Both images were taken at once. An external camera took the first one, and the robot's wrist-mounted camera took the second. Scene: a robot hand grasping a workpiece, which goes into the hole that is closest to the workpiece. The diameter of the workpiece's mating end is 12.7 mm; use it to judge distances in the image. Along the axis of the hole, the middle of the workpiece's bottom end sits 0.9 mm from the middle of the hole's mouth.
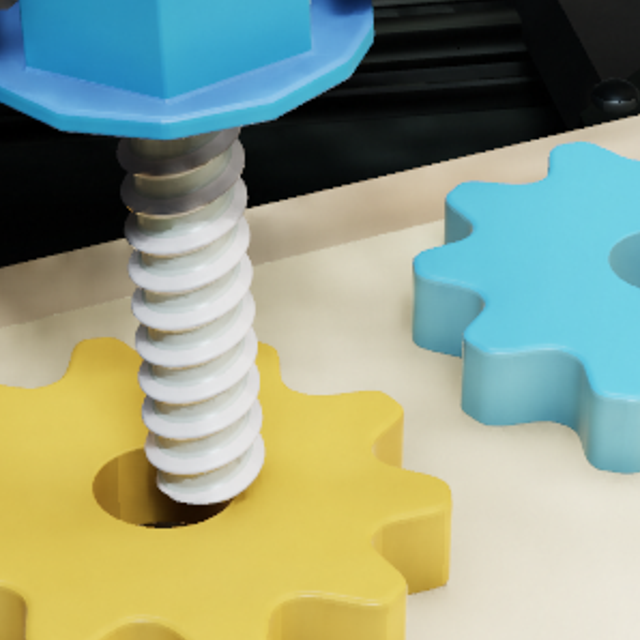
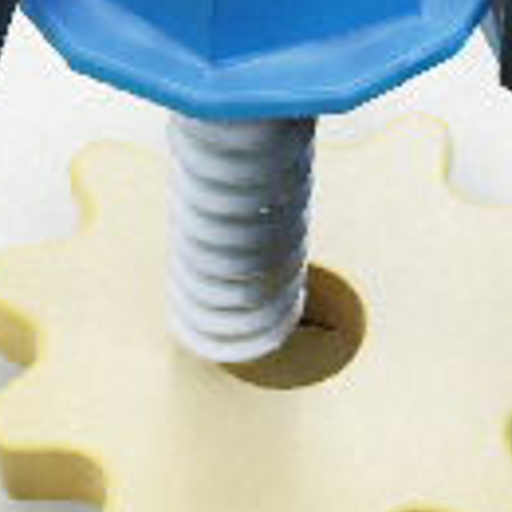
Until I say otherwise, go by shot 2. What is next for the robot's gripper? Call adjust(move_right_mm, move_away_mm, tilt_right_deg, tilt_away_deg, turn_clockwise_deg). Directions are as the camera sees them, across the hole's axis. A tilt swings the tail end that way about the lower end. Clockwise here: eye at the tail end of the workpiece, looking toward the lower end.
adjust(4.1, -0.5, -3, -1, 0)
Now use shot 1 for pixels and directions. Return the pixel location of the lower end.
(208, 475)
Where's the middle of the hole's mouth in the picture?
(164, 485)
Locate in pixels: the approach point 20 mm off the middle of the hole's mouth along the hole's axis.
(160, 304)
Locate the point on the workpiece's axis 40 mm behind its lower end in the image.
(178, 106)
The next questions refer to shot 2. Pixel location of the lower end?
(234, 315)
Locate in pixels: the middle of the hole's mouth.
(284, 323)
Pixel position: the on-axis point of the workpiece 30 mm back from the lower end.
(242, 86)
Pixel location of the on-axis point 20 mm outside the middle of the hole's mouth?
(278, 183)
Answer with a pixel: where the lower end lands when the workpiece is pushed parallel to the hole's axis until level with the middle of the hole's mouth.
(234, 320)
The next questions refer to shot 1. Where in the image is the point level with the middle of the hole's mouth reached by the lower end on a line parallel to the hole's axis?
(208, 482)
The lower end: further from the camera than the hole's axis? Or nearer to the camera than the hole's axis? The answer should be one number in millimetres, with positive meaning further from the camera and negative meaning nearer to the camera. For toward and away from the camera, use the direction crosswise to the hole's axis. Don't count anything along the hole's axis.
0.3
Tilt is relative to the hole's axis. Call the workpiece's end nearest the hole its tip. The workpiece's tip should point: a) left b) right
a
